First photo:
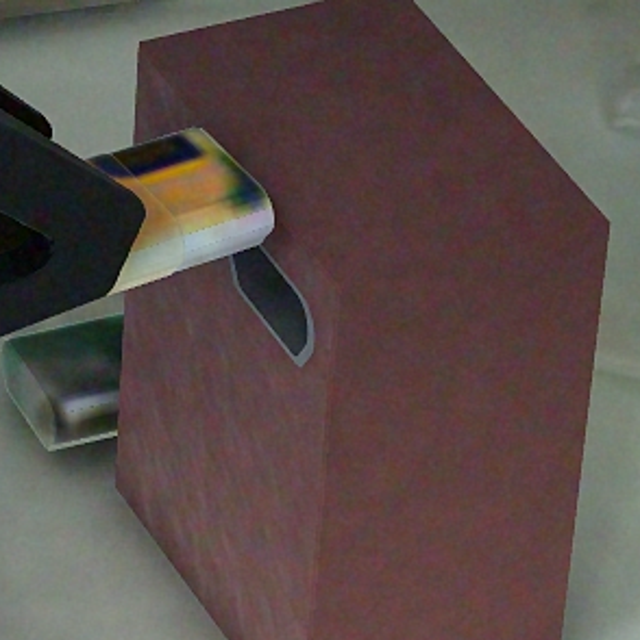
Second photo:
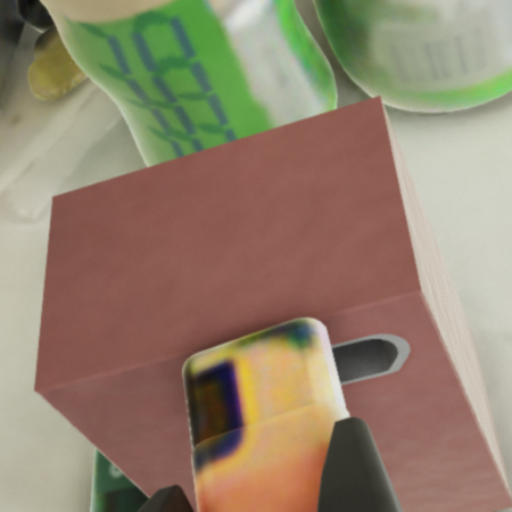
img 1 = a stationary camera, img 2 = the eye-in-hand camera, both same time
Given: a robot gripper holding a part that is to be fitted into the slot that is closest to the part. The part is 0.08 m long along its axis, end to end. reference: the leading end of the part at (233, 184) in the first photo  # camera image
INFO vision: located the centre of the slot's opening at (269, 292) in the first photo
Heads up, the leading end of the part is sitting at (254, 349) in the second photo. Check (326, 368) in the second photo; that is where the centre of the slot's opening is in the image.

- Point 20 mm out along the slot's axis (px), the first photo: (136, 324)
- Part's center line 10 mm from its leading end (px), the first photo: (170, 204)
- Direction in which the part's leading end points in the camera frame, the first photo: [0.85, -0.30, 0.44]
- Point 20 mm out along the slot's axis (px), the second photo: (341, 488)
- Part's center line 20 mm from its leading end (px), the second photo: (278, 473)
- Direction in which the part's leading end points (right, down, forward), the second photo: [-0.15, -0.72, 0.68]
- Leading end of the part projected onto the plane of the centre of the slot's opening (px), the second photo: (253, 332)
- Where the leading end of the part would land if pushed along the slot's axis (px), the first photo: (253, 179)

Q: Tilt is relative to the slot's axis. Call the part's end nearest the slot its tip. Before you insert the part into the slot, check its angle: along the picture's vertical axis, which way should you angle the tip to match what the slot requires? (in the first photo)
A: Down

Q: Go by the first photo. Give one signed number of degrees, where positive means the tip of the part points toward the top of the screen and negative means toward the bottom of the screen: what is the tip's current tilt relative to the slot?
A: 4

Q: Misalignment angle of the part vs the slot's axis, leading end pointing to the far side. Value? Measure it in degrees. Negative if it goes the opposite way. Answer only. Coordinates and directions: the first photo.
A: 4

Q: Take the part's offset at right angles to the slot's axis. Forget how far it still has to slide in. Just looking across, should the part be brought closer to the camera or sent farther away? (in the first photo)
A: farther away

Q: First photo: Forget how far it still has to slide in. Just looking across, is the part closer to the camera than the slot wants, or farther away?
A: closer

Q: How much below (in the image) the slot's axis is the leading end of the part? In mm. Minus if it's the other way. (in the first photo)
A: -15

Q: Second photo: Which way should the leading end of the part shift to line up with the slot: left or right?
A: Right

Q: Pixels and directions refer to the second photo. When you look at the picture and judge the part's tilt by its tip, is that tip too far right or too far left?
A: The tip is too far left.

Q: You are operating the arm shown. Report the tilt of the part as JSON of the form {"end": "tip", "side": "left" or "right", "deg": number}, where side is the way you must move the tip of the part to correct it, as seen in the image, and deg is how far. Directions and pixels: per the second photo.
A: {"end": "tip", "side": "right", "deg": 5}

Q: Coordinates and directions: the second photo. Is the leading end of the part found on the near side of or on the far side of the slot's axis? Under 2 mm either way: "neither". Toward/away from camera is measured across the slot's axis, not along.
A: Near side

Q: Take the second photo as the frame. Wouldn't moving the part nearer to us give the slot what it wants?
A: No
